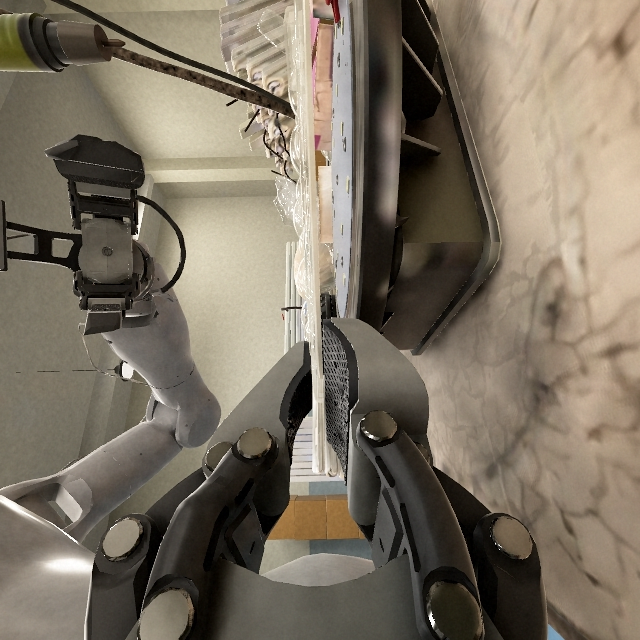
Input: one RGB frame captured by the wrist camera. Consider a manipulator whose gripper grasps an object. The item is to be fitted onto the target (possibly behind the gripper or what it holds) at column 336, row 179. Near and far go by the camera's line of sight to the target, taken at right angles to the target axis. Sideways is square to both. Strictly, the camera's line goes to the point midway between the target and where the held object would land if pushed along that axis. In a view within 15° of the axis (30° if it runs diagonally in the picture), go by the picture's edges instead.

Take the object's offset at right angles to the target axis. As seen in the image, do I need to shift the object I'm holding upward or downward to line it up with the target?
upward
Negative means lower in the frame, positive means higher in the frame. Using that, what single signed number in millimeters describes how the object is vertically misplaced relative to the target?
-15.8 mm
